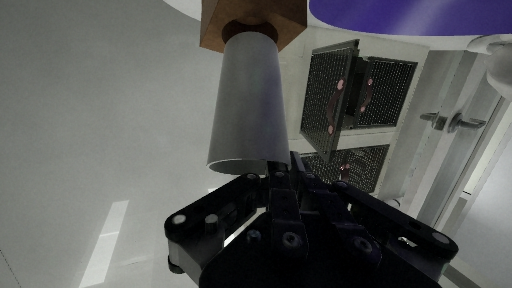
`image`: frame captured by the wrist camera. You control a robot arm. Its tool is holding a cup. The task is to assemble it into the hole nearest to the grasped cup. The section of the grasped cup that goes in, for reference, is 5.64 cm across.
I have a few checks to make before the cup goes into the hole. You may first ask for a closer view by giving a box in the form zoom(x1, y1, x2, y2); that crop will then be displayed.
zoom(160, 0, 400, 240)
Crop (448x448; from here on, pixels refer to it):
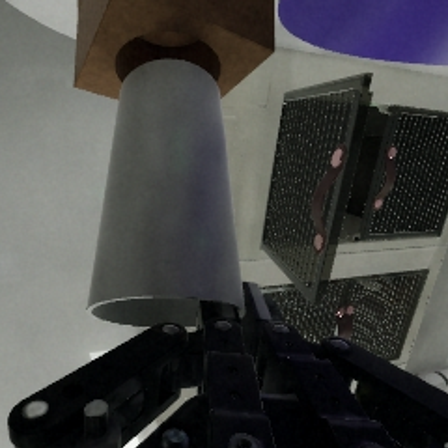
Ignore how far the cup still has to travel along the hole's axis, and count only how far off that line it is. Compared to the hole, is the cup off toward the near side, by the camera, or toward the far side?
Toward the near side, 7 mm.
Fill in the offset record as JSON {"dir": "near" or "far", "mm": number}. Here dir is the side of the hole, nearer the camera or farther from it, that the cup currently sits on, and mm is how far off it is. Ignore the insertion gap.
{"dir": "near", "mm": 7}
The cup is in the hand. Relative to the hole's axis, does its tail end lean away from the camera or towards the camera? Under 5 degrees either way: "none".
Towards
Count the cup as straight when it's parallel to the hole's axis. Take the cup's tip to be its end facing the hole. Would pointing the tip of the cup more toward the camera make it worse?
No
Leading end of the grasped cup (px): (170, 101)
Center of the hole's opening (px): (168, 71)
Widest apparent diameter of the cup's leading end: 101 px
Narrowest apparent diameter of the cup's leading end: 76 px
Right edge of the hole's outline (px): (220, 73)
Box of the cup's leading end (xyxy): [119, 58, 220, 135]
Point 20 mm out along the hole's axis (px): (167, 106)
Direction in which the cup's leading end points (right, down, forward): [0.01, -0.95, 0.32]
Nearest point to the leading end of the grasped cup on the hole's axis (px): (166, 109)
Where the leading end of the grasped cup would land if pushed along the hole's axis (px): (171, 62)
